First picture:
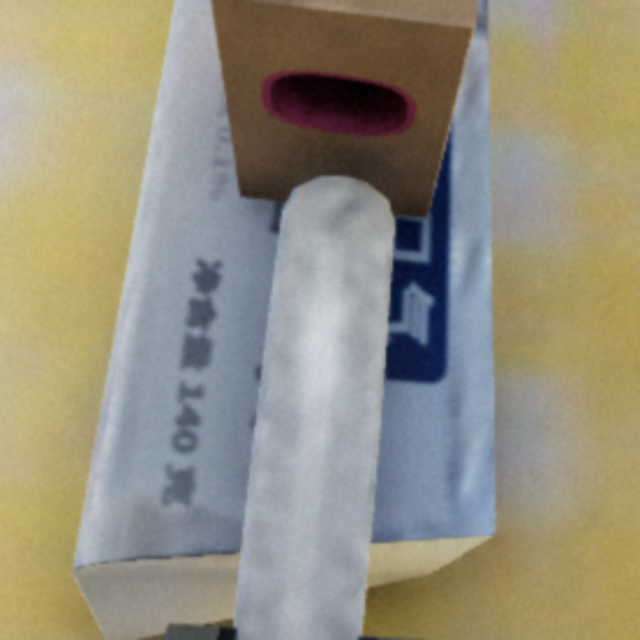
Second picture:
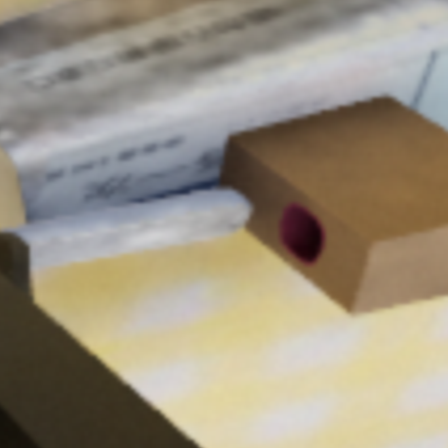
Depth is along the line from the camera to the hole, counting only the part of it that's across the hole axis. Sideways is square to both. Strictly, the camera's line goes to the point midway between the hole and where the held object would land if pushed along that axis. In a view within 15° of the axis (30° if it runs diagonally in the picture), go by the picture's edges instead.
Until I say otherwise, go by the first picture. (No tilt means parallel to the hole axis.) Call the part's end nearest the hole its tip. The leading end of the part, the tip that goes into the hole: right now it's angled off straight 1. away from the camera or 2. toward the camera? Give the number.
2
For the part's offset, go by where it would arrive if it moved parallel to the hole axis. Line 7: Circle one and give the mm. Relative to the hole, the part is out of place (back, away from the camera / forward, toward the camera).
Back, away from the camera, 11.0 mm
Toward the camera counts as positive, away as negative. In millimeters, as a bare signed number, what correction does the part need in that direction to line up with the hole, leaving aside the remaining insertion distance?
11.0
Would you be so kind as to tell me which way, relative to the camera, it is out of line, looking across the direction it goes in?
Away from the camera
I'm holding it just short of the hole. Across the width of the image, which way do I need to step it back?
To the left.
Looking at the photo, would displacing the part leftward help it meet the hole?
Yes
